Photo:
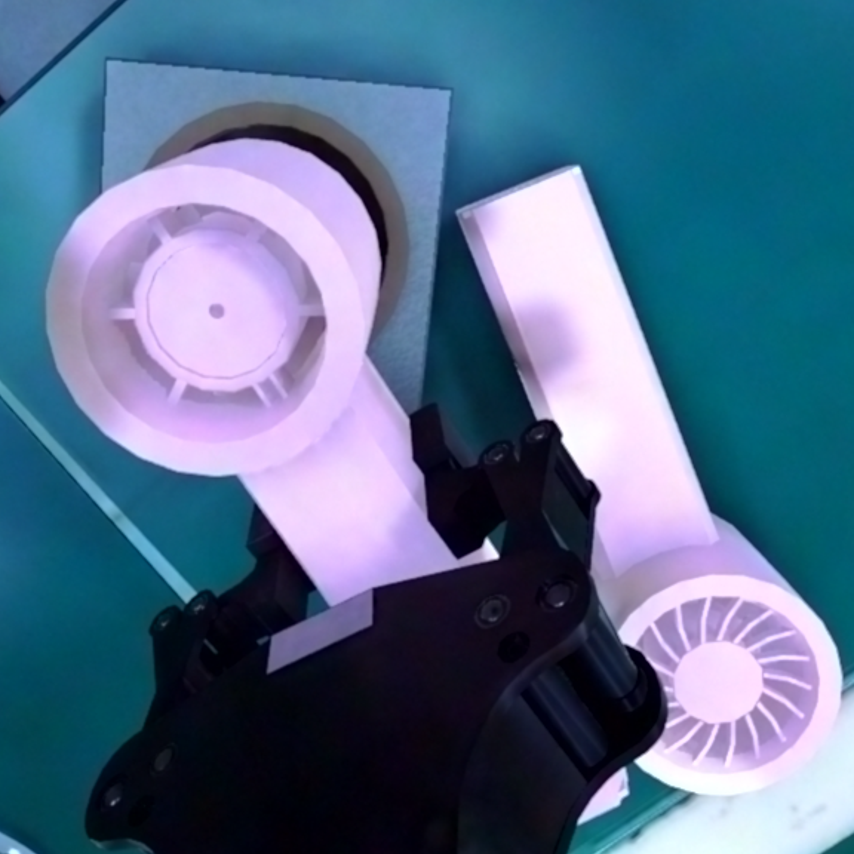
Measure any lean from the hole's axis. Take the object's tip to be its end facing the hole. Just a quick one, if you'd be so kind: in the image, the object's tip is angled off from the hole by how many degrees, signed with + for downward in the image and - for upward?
-6°

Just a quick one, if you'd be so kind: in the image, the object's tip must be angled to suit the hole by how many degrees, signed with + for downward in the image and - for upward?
+6°

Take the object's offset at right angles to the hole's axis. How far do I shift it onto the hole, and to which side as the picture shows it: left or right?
1 mm to the left

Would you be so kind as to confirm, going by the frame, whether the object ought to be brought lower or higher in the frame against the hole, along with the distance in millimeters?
Higher, 1 mm

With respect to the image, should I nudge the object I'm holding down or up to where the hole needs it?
up

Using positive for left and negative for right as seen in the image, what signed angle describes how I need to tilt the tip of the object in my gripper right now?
4°
